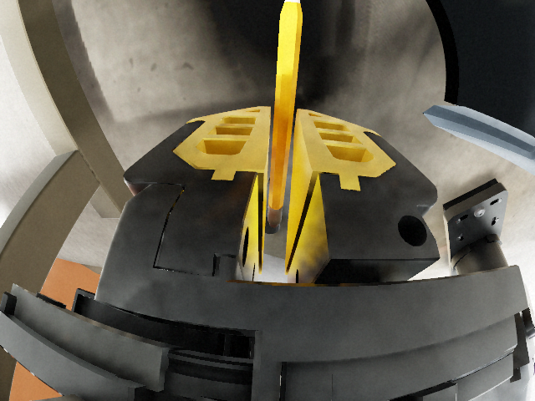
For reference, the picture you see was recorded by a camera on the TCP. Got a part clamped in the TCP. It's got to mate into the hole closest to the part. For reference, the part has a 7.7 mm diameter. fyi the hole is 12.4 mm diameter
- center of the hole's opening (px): (269, 225)
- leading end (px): (273, 224)
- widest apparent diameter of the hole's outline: 22 px
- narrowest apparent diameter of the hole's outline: 17 px
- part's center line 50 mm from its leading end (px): (280, 148)
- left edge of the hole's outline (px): (258, 223)
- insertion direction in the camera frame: [-0.09, 0.68, 0.73]
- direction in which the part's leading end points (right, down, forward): [-0.04, 0.74, 0.68]
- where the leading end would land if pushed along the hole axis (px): (273, 224)

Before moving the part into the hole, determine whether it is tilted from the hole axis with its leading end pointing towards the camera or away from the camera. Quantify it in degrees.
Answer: towards, 3.8°

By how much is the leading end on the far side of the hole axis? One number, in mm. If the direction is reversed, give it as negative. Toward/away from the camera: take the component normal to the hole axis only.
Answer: 1

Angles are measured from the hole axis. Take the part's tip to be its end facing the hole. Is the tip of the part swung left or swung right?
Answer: It's swung right.

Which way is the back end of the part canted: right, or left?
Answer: It's canted left.
